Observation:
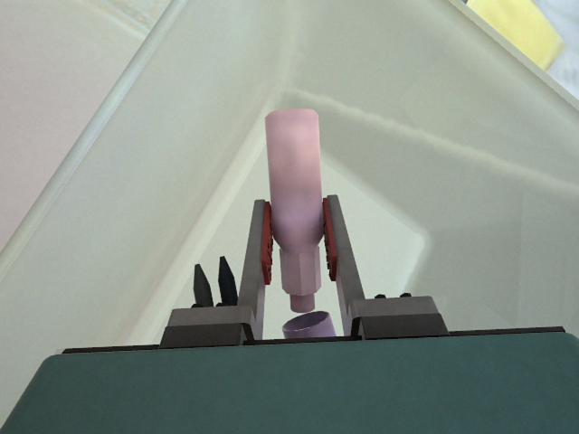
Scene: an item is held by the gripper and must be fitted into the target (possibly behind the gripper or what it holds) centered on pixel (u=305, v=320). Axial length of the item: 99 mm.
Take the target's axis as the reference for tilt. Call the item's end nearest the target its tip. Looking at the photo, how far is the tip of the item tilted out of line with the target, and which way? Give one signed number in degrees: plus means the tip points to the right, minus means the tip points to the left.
-12°
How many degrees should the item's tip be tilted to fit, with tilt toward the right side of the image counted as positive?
12°
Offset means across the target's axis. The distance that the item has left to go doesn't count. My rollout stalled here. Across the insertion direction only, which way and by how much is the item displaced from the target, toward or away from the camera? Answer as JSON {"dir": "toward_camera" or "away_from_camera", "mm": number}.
{"dir": "away_from_camera", "mm": 5.0}
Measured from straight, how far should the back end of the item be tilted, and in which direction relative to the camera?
13°, away from the camera
